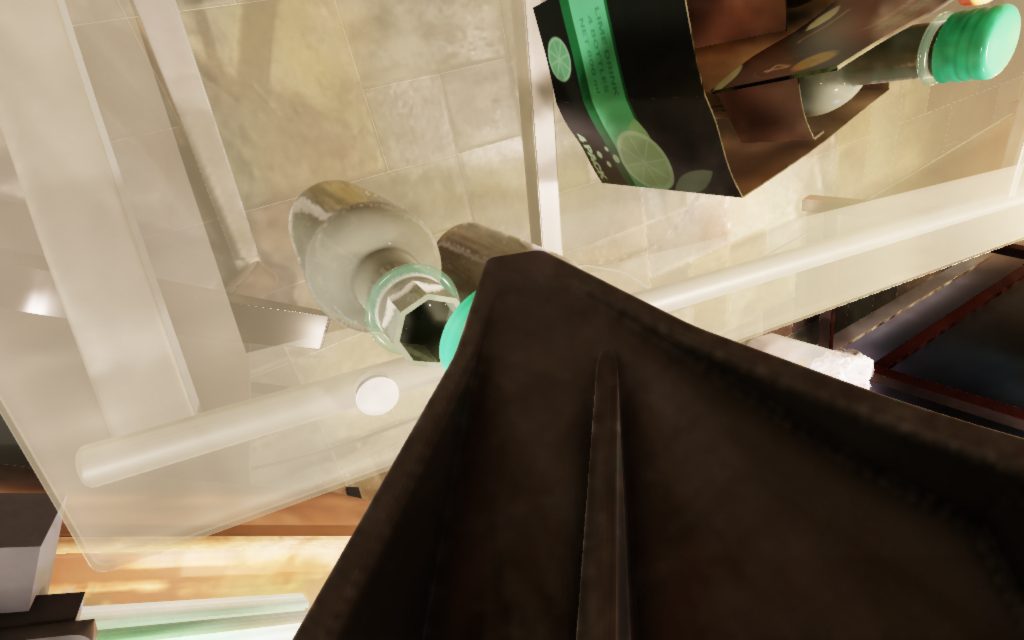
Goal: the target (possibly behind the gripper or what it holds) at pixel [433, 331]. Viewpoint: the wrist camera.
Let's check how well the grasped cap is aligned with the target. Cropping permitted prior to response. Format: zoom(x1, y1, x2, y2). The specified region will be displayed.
zoom(340, 180, 570, 410)
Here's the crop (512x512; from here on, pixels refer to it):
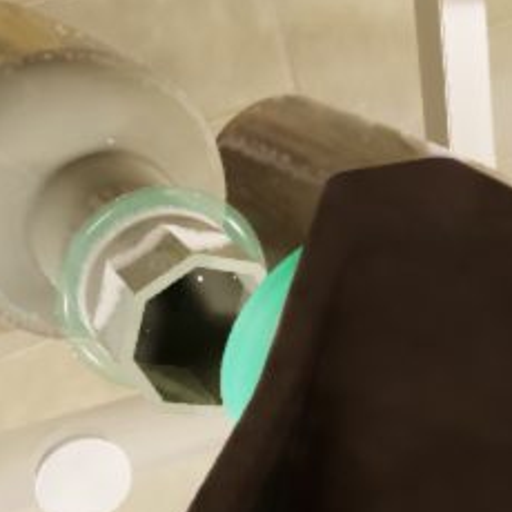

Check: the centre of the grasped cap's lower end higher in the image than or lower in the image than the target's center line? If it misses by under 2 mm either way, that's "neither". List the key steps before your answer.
Leading end at (336, 340), target at (208, 337)
Gap along the axis ≈ 20.7 mm
Pushed straight on, it lands at (261, 277)
Its miss has a component of 51.4 px toward the top of the picture
Scale that way ≈ 8.33 px/mm
Offset = 51.4 / 8.33 = 6.2 mm
Final answer: higher

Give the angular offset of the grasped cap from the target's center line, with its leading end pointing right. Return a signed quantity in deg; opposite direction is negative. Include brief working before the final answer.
Leading end at (336, 340)
10 mm back along its center line: (397, 395)
If it were straight, that would be at (382, 379)
The difference has a component of 17.5 px right
At about 10.16 px/mm, that's 17.5 / 10.16 = 1.7 mm
Its back end leans asin(1.7 / 10) = 10° that way, so its leading end points left
Final answer: -10

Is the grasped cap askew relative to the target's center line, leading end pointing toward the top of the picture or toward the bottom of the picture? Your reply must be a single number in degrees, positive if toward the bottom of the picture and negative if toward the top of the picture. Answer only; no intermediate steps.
-12
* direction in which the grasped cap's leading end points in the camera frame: [-0.58, -0.48, 0.66]
